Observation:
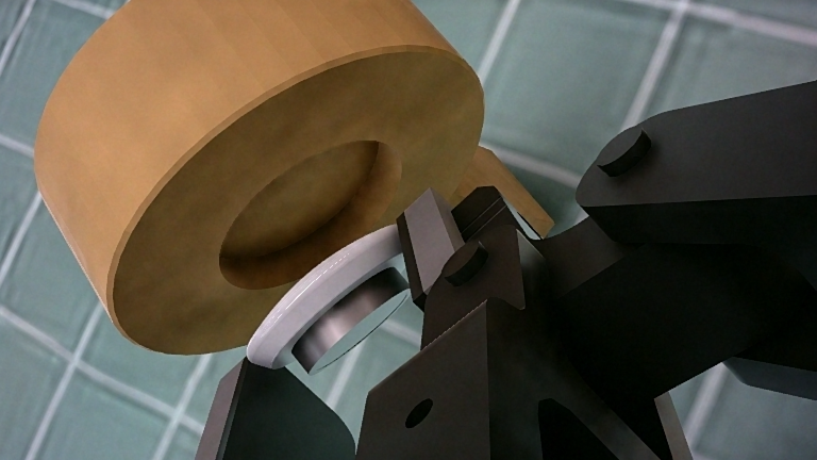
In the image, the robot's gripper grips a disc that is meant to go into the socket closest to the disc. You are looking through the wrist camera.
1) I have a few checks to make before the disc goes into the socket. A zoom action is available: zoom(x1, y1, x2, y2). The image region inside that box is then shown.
zoom(10, 20, 400, 410)
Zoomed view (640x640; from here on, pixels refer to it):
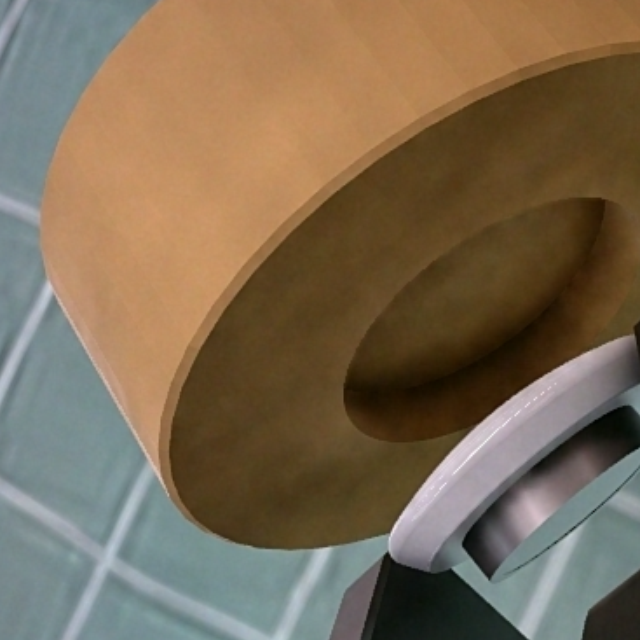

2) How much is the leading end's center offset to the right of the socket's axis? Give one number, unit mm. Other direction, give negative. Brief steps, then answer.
Leading end at (500, 418), socket at (499, 325)
Gap along the axis ≈ 8.0 mm
Pushed straight in, it lands at (454, 353)
Its miss has a component of 52.6 px left
Scale that way ≈ 11.05 px/mm
Offset = 52.6 / 11.05 = 4.8 mm
=> -4.8

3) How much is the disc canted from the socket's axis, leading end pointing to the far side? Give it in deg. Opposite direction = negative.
-14

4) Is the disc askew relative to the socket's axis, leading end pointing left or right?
left
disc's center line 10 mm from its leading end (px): (571, 505)
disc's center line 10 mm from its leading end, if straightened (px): (561, 504)
